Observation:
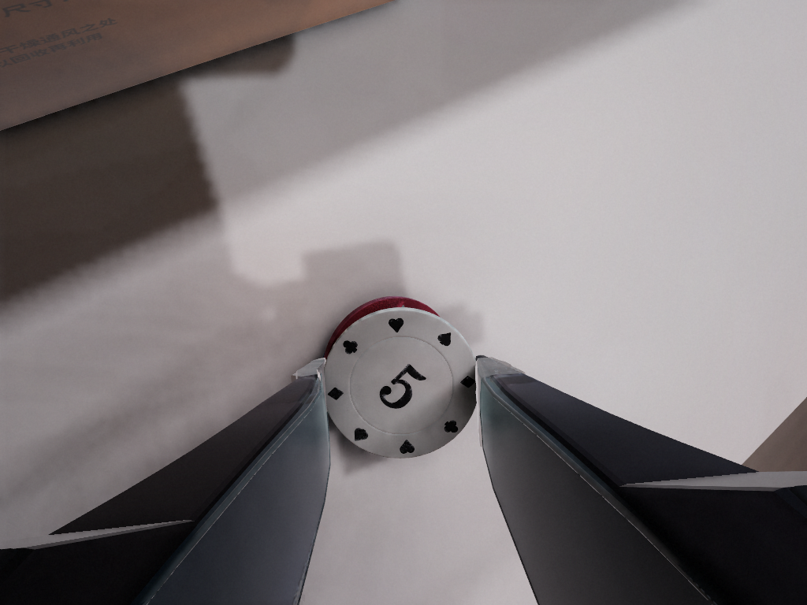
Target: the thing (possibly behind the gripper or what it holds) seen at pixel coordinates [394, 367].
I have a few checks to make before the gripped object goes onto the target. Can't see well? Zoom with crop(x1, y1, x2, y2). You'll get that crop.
crop(210, 190, 510, 490)
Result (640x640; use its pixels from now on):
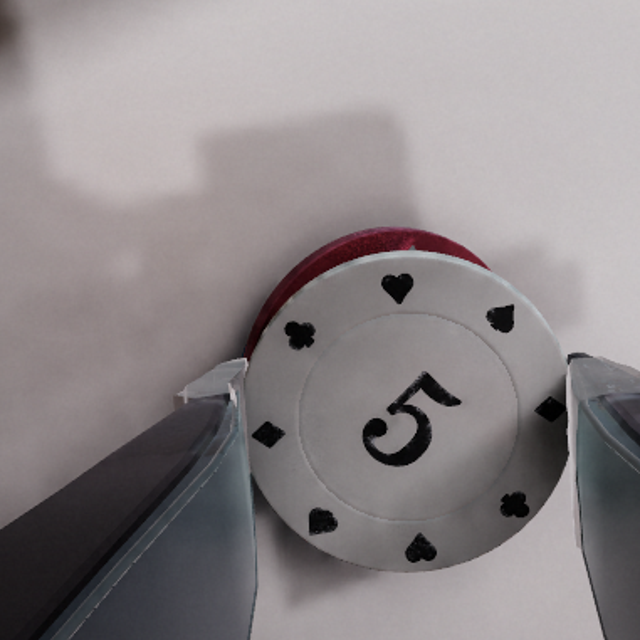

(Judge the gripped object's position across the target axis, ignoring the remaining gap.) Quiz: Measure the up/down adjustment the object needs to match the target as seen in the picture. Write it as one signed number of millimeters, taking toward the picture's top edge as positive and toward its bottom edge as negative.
+1 mm

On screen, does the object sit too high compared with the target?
No

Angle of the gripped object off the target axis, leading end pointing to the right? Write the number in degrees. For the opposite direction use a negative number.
+24

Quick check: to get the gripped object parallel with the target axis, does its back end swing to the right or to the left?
Right
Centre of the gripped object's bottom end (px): (408, 410)
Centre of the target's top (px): (393, 377)
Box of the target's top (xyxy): [244, 228, 521, 521]
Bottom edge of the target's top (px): (393, 519)
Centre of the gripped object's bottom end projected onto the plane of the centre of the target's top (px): (376, 386)
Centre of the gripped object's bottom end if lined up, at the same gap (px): (426, 401)
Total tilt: 24°
